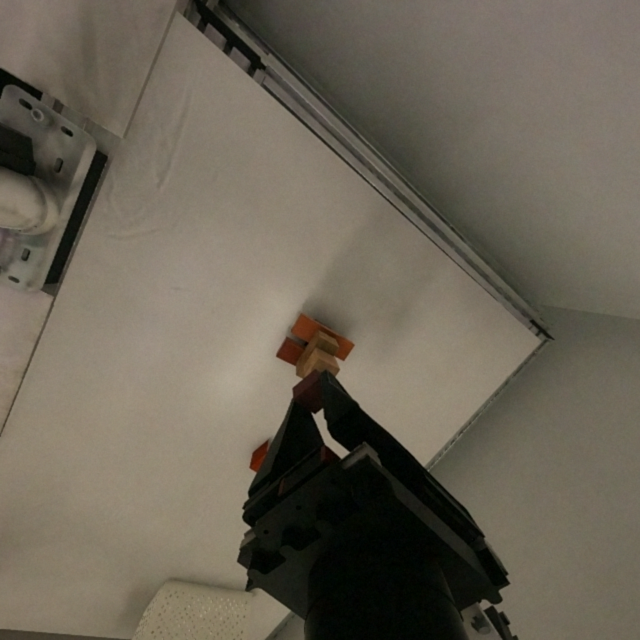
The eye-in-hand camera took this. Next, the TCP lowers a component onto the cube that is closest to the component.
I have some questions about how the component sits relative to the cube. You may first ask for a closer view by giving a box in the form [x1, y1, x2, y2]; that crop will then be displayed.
[270, 310, 390, 430]
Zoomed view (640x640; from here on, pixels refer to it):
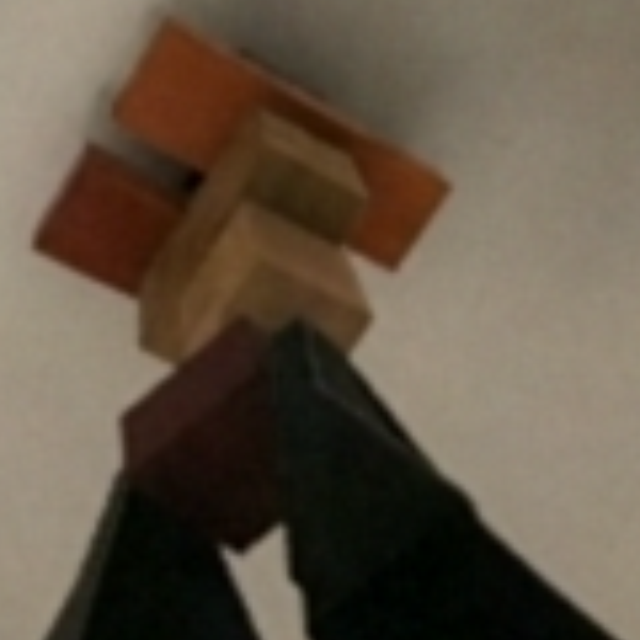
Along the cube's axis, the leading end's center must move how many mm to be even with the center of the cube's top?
27.7 mm
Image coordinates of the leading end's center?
x=234, y=406
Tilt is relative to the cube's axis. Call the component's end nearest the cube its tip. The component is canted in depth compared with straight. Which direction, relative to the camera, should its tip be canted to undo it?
Away from the camera
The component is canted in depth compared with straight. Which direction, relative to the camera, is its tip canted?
Toward the camera
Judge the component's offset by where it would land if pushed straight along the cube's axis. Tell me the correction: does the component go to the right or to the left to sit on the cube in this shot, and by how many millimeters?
To the right, 10.9 millimeters
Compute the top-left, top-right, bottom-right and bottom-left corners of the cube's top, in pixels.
x=257, y=256, x=378, y=318, x=302, y=428, x=182, y=372
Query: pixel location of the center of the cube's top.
x=281, y=345
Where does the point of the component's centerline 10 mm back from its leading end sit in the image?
x=243, y=448
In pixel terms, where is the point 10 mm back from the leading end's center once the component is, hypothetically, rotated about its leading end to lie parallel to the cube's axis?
x=240, y=442
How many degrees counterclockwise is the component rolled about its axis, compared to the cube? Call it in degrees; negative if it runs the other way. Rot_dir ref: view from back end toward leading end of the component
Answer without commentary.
-16
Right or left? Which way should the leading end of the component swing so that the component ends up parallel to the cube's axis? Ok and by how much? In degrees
2° right
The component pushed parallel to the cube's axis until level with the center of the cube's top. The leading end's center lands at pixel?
x=222, y=323
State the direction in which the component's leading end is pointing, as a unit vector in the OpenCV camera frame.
[-0.18, -0.39, 0.90]
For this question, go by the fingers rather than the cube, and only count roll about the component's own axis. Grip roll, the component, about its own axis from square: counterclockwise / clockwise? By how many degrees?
2° clockwise
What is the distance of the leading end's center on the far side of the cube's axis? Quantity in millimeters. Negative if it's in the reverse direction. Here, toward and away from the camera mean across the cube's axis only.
-7.8
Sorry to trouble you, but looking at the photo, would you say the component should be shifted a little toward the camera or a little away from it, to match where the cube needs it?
away
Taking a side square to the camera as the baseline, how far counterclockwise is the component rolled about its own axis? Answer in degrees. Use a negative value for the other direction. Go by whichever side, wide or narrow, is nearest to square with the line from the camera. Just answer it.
32
